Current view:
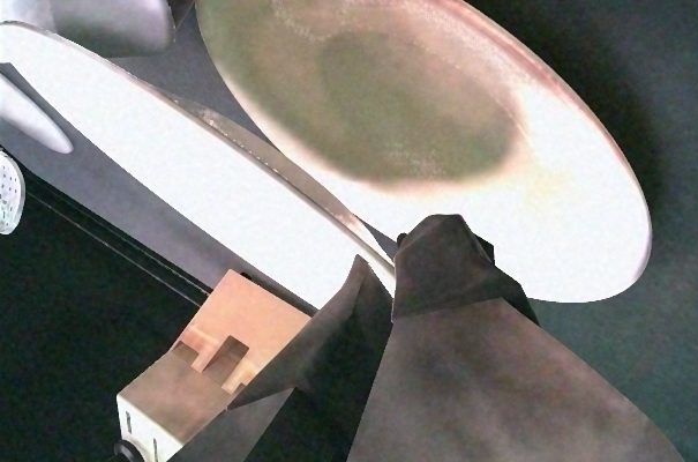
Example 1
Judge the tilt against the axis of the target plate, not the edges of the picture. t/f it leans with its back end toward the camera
false
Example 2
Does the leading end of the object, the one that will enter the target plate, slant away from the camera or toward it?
toward
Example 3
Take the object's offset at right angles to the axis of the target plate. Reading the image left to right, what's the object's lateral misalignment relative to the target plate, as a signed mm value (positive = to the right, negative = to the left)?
-16.0 mm
